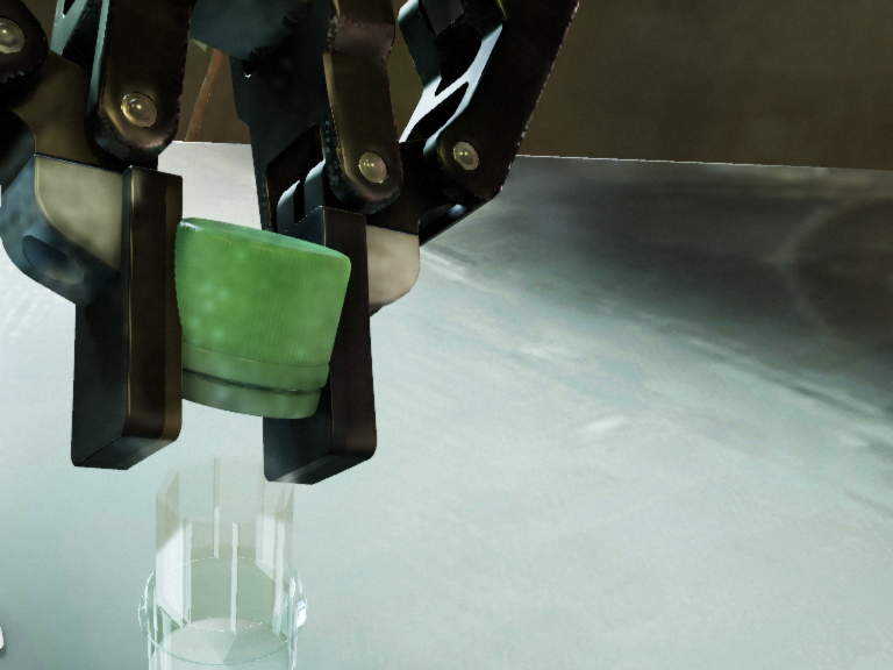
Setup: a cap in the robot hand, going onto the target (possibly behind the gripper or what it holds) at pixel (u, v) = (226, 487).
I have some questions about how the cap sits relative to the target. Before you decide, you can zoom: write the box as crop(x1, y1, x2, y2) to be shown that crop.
crop(0, 140, 530, 670)
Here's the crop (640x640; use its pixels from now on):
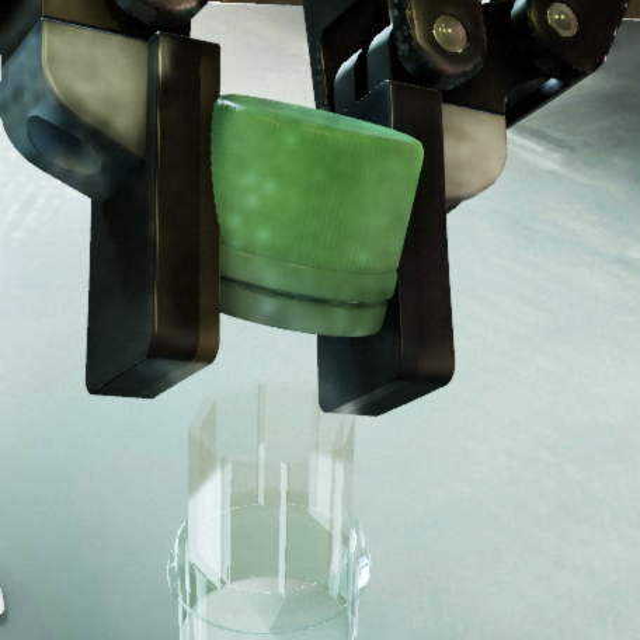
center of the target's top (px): (273,420)
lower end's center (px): (277,306)
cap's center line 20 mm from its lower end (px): (315,140)
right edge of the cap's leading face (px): (380,328)
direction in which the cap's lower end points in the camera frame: [-0.24, 0.96, 0.11]
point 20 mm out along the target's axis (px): (275,276)
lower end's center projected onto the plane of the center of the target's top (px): (275,433)

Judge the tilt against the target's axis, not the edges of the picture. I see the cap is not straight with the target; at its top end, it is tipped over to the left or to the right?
It is tipped to the right.

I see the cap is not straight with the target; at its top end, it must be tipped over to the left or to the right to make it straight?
It must be tipped to the left.

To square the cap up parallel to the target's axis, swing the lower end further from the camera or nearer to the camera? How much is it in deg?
further, 16°

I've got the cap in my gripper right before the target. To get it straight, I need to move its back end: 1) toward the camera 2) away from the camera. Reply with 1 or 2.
1

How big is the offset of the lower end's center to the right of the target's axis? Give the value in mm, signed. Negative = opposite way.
+0.2

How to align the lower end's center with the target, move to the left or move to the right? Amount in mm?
left, 0.2 mm

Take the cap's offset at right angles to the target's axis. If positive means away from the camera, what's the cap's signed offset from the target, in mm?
-3.1 mm

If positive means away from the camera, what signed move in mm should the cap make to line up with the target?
+3.1 mm
